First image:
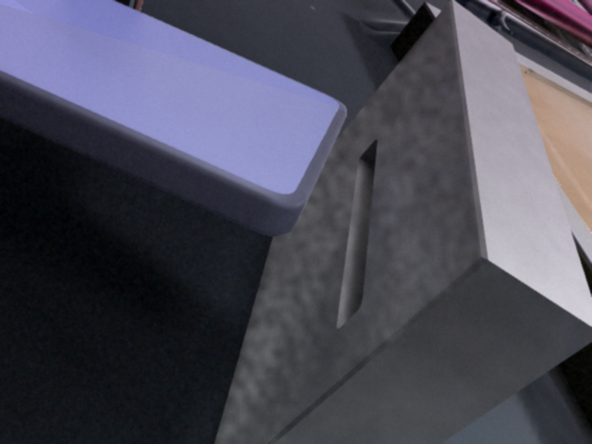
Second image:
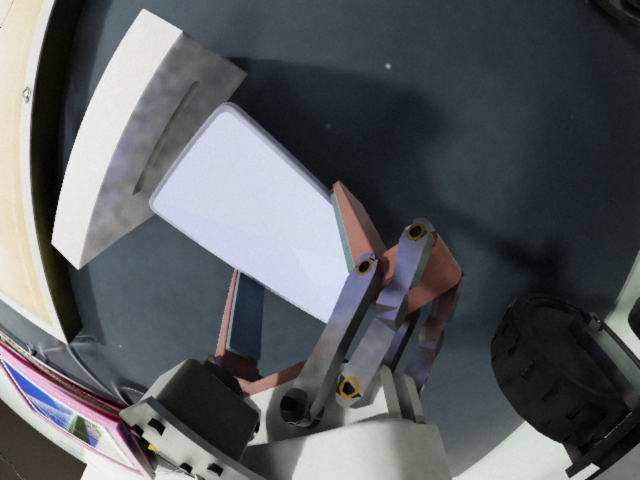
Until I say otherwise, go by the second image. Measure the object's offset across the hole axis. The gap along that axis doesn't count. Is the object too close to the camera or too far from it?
Too close
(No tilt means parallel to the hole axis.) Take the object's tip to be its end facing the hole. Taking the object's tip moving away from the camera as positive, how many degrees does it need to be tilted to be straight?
15°
